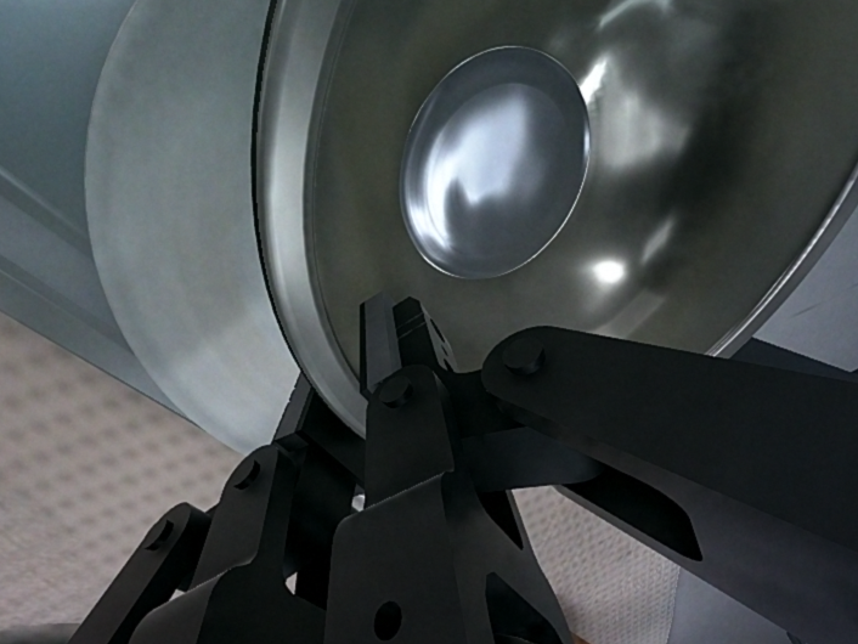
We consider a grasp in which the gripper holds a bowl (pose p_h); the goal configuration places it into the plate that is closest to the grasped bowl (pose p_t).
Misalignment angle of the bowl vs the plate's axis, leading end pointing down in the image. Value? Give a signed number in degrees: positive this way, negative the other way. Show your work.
Leading end at [497, 179]
50 mm back along its center line: [623, 226]
If it were straight, that would be at [629, 186]
The difference has a component of 38.2 px down in the image
At about 5.86 px/mm, that's 38.2 / 5.86 = 6.5 mm
Its tail end leans asin(6.5 / 50) = 7° that way, so its leading end points up in the image
So: -7
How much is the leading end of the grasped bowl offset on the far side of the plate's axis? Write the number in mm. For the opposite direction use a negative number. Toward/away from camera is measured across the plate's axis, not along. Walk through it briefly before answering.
Leading end at [497, 179], plate at [427, 268]
Gap along the axis ≈ 6.1 mm
Pushed straight in, it lands at [487, 179]
Its miss has a component of 29.5 px farther from the camera
Scale that way ≈ 2.8 px/mm
Offset = 29.5 / 2.8 = 10.5 mm
So: 10.5
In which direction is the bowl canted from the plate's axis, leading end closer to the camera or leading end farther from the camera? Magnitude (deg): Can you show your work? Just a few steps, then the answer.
Leading end at [497, 179]
50 mm back along its center line: [623, 226]
If it were straight, that would be at [629, 186]
The difference has a component of 14.5 px farther from the camera
At about 3.9 px/mm, that's 14.5 / 3.9 = 3.7 mm
Its tail end leans asin(3.7 / 50) = 4° that way, so its leading end points closer to the camera
So: closer, 4 degrees
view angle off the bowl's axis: 32 degrees
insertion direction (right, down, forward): [-0.29, -0.41, 0.86]
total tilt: 9 degrees
